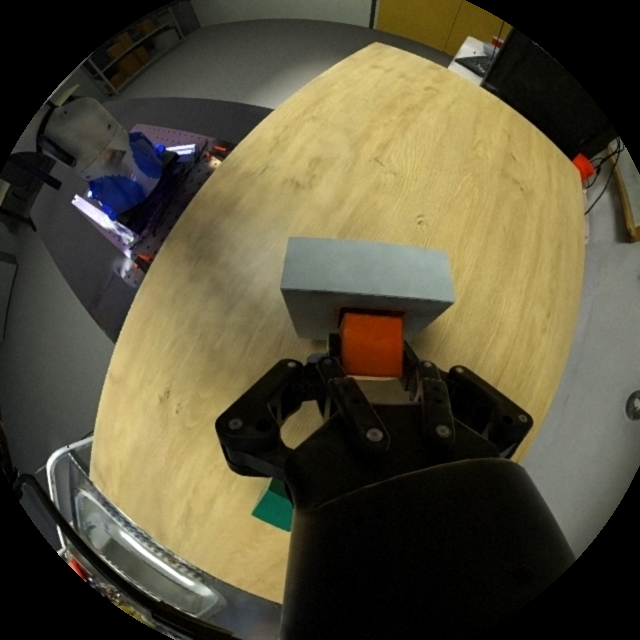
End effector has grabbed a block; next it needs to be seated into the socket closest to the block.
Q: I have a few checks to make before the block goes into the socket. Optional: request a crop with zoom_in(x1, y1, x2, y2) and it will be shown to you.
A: zoom_in(330, 280, 440, 390)
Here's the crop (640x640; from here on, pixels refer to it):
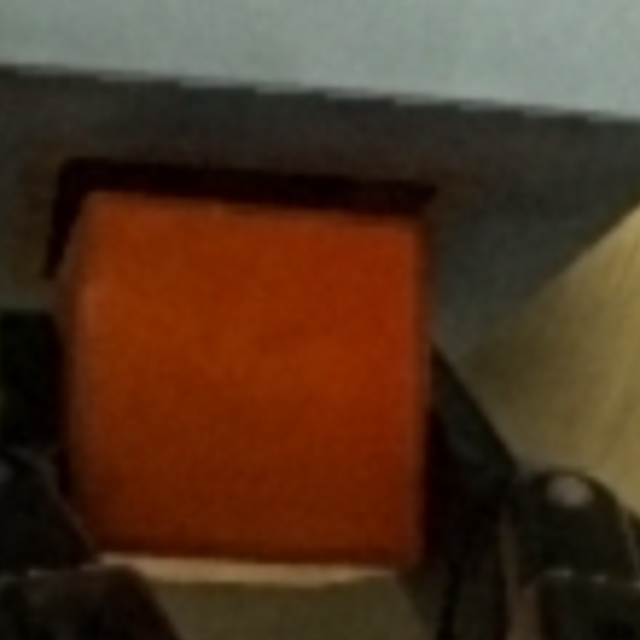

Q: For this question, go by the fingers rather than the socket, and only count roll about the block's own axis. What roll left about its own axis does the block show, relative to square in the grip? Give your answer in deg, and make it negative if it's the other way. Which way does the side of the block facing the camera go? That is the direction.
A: 0

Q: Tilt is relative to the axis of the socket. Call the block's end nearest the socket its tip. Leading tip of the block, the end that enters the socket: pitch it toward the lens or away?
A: Away

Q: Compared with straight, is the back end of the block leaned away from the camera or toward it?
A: Away from the camera

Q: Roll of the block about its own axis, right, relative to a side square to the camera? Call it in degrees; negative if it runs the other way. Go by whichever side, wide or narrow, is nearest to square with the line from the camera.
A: 12
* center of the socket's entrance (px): (223, 237)
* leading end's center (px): (225, 247)
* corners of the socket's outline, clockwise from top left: (61, 156), (444, 184), (346, 301), (40, 281)
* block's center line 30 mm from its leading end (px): (215, 493)
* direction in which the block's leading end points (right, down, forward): [0.09, -0.96, 0.28]
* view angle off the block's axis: 74°
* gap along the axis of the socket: 1.3 mm
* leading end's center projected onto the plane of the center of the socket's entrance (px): (225, 237)
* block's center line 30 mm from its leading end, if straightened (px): (220, 491)
